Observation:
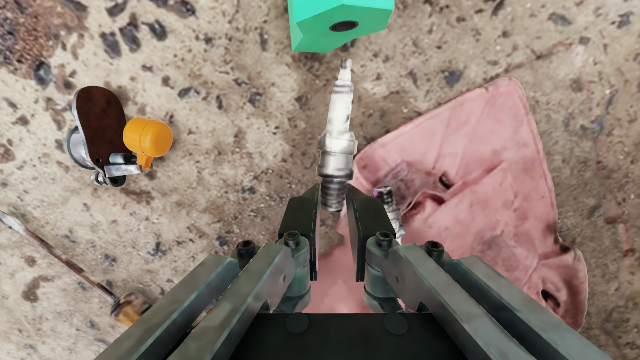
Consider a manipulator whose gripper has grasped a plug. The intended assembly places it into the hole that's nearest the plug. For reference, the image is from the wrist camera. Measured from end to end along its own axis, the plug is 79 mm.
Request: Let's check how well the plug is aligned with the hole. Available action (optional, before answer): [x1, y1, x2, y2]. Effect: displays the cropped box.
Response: [240, 0, 440, 200]
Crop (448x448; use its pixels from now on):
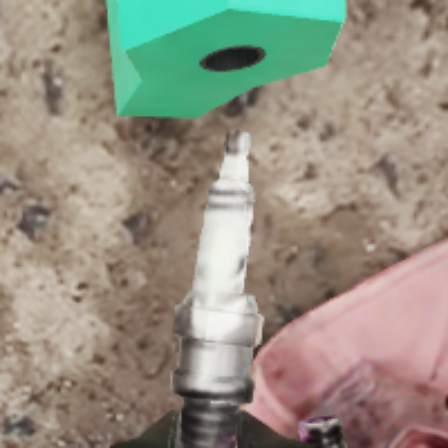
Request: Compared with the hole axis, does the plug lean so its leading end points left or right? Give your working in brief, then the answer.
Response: Leading end at (238, 134)
50 mm back along its center line: (209, 357)
If it were straight, that would be at (247, 356)
The difference has a component of 37.8 px left
At about 4.15 px/mm, that's 37.8 / 4.15 = 9.1 mm
Its rear end leans asin(9.1 / 50) = 10° that way, so its leading end points right
=> Right
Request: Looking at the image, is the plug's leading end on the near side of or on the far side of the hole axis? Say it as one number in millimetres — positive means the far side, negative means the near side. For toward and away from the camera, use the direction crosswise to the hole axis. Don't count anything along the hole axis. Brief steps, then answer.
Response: Leading end at (238, 134), hole at (232, 59)
Gap along the axis ≈ 17.9 mm
Pushed straight in, it lands at (234, 43)
Its miss has a component of 15.3 px to the near side
Scale that way ≈ 1.67 px/mm
Offset = 15.3 / 1.67 = 9.2 mm
=> -9.2
